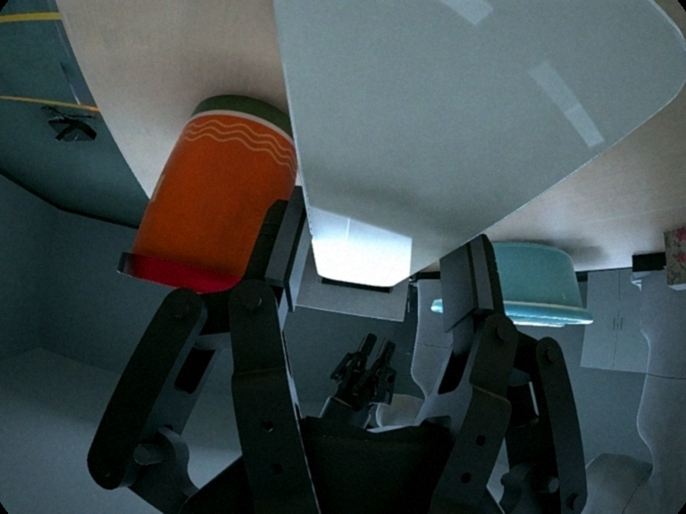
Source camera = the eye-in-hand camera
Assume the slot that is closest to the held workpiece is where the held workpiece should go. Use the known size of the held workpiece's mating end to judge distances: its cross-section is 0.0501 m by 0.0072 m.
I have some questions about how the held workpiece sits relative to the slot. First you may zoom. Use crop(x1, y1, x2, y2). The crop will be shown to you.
crop(190, 110, 470, 390)
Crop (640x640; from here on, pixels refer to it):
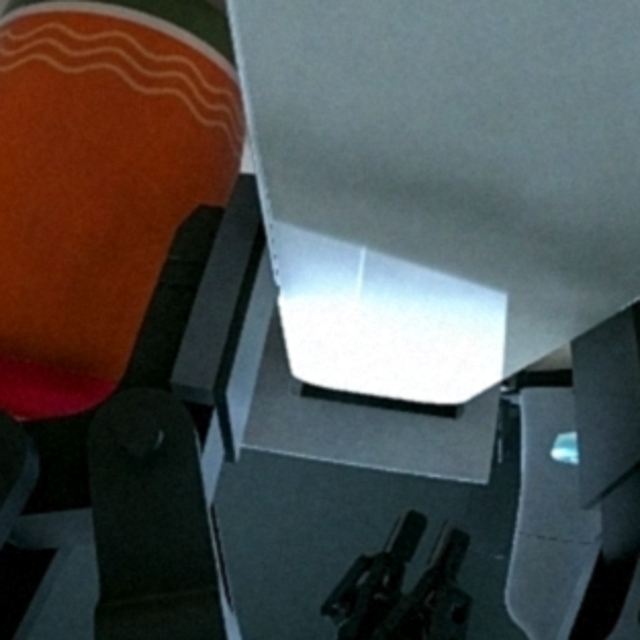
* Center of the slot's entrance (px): (377, 390)
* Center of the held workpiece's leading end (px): (378, 382)
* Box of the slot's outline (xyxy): [286, 359, 467, 420]
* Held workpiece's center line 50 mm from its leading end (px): (399, 349)
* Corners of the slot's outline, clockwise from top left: (292, 359), (467, 384), (462, 420), (286, 394)
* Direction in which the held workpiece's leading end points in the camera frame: [-0.05, 0.22, 0.97]
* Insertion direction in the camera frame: [0.07, 0.19, 0.98]
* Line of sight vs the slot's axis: 6°
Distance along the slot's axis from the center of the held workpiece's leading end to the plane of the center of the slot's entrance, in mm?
Hard to tell from nearly end-on: about 0 to 21 mm. A look from the side would help.
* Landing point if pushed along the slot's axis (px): (378, 384)
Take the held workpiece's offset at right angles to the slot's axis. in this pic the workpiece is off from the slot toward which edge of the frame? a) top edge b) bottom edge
a
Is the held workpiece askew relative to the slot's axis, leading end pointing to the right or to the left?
Left
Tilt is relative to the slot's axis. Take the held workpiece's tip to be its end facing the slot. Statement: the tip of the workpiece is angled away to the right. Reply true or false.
false
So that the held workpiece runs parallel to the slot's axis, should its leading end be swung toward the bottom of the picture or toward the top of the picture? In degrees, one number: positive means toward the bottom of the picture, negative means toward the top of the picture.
-2
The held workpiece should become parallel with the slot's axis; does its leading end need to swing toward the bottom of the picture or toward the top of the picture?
Up
